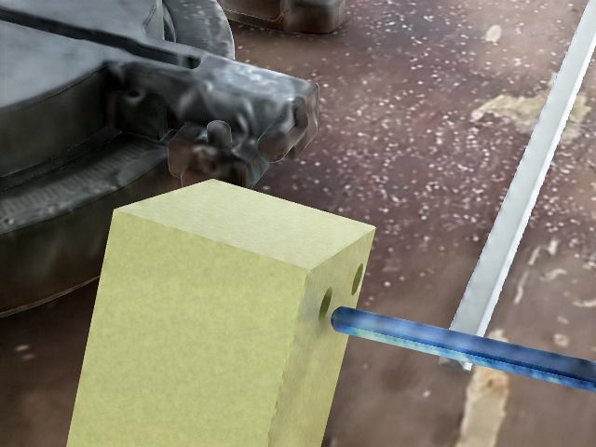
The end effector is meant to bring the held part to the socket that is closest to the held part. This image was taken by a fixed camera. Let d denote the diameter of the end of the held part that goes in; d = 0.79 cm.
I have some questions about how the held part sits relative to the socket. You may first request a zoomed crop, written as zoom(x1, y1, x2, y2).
zoom(280, 230, 440, 390)
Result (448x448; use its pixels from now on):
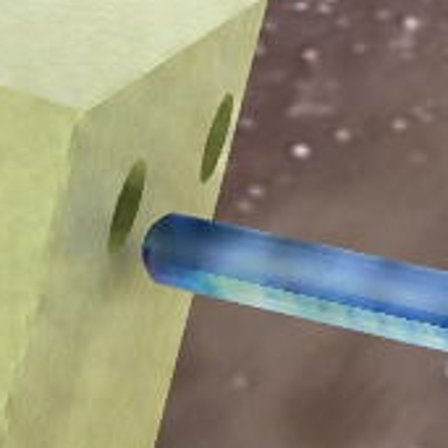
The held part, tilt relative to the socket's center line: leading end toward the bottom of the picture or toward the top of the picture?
Down
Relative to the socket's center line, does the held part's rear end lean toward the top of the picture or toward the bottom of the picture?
Up
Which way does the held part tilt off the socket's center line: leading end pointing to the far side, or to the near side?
Far side
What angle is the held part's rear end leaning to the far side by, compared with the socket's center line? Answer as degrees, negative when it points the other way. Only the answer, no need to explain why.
-20
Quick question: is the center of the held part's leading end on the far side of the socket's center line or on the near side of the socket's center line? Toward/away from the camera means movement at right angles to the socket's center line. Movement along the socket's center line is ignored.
Far side
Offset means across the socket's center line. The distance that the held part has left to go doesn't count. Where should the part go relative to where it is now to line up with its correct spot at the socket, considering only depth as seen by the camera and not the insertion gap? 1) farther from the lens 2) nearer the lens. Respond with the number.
2
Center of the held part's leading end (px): [156, 246]
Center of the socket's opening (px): [127, 207]
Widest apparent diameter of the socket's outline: 106 px
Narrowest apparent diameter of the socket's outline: 22 px
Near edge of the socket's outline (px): [116, 204]
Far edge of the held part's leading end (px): [174, 250]
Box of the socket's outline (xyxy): [107, 156, 145, 258]
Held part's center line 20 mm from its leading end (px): [317, 282]
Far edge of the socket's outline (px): [137, 211]
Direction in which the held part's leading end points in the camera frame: [-0.82, -0.15, 0.56]
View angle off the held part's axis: 59 degrees
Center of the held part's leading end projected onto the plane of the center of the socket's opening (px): [128, 237]
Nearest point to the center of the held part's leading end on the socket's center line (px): [155, 216]
